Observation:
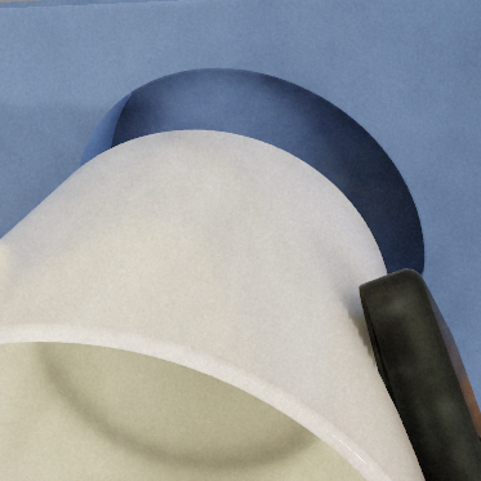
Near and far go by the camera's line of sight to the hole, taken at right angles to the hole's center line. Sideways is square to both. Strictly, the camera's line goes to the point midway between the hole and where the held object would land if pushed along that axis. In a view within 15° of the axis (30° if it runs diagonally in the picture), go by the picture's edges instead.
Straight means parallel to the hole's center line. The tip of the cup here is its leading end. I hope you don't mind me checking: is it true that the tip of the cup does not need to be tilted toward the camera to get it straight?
No
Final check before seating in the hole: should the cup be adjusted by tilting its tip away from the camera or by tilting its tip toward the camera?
It should be adjusted by tilting its tip 15° toward the camera.
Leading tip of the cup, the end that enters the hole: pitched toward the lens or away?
Away
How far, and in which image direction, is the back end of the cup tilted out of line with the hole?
6° to the right
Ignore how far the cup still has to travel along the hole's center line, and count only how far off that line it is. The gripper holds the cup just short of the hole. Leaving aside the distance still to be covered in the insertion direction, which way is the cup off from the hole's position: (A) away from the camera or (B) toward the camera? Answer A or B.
A
